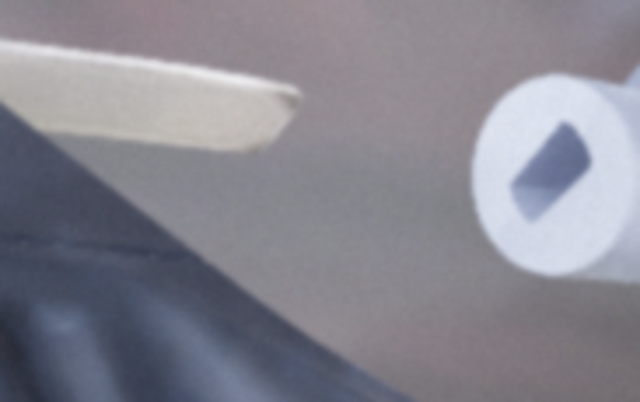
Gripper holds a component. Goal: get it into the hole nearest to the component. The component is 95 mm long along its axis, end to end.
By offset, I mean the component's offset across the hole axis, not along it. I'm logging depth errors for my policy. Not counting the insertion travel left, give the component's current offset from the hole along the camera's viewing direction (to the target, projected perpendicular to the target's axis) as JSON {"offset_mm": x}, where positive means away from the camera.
{"offset_mm": 7.0}

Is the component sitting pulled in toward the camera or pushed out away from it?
Pushed out away from the camera, 7.0 mm.

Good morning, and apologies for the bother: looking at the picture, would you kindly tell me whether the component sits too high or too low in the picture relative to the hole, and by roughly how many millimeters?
Too high, by 1.5 mm
